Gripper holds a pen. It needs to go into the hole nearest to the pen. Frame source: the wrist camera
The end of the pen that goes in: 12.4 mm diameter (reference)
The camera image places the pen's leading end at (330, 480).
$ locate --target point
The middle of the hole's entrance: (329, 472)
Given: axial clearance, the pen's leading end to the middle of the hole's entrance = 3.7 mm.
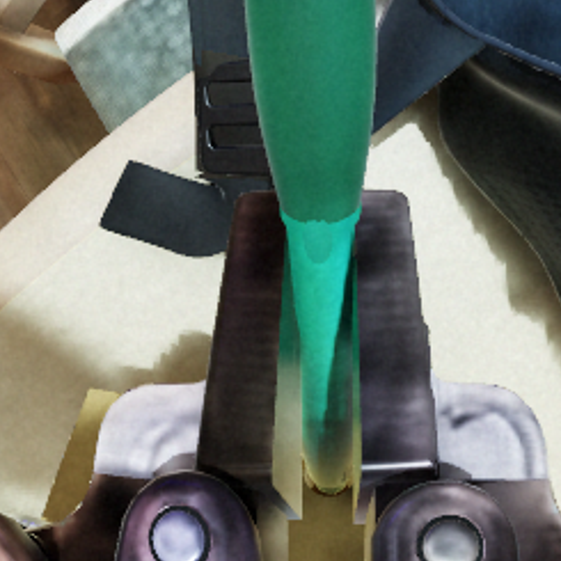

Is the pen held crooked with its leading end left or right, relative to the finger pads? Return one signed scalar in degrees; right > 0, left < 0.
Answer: 0
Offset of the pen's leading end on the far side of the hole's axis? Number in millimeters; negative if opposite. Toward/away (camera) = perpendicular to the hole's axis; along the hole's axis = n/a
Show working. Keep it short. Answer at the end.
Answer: Leading end at (330, 480), hole at (329, 472)
Gap along the axis ≈ 3.7 mm
Pushed straight in, it lands at (330, 485)
Its miss has a component of 13.2 px closer to the camera
Scale that way ≈ 3.58 px/mm
Offset = 13.2 / 3.58 = 3.7 mm
=> -3.7
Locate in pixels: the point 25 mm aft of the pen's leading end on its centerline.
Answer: (329, 436)
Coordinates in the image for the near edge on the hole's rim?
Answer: (330, 496)
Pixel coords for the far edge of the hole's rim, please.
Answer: (329, 449)
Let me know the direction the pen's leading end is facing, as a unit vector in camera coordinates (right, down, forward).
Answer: [0.05, 0.66, 0.75]
